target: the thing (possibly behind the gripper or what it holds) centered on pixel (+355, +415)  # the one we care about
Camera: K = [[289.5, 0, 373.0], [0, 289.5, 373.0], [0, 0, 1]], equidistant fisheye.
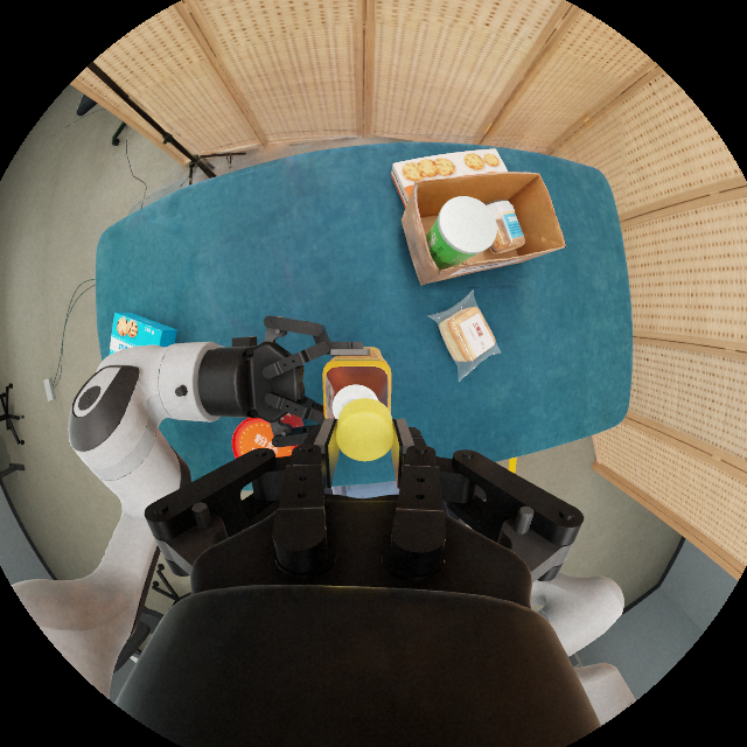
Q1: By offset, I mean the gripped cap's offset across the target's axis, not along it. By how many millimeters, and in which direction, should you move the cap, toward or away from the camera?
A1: 2.7 mm away from the camera

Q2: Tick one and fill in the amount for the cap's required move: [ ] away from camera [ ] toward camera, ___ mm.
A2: Away from camera, 2.7 mm

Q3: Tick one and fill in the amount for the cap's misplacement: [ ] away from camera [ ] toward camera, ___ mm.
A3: Toward camera, 2.7 mm

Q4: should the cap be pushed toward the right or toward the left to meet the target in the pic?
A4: toward the left

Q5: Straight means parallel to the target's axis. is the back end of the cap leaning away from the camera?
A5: yes

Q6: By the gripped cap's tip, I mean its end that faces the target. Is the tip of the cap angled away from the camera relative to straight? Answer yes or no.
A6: no
